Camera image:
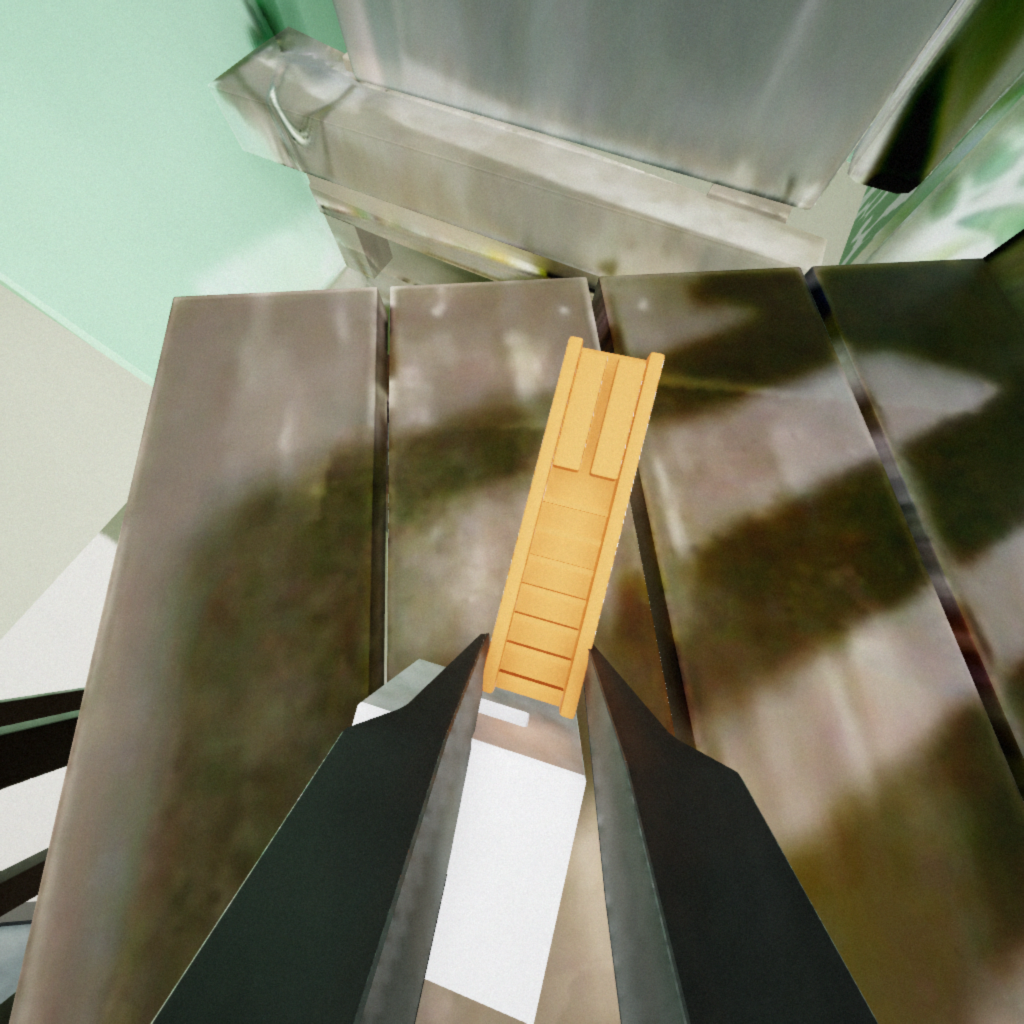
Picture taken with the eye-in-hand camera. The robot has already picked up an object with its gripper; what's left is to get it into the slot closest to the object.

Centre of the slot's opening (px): (481, 705)
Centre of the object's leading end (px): (526, 699)
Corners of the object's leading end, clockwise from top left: (483, 678), (572, 706), (574, 721), (477, 691)
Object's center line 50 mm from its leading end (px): (588, 455)
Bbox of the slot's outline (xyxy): [430, 685, 529, 728]
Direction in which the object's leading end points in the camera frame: [-0.25, 0.97, -0.03]
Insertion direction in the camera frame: [-0.24, 0.97, -0.09]
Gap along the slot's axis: 3.8 mm
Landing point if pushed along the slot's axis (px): (521, 718)
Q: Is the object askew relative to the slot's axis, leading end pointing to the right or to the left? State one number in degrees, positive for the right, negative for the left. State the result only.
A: -0.8
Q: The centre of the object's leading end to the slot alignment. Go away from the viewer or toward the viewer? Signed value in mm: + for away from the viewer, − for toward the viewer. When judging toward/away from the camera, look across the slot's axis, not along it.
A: 0.5
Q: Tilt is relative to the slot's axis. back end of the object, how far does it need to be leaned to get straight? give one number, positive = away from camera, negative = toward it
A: +3.8°
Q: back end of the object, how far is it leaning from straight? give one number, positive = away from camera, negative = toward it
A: -3.8°
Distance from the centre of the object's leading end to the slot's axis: 8.4 mm
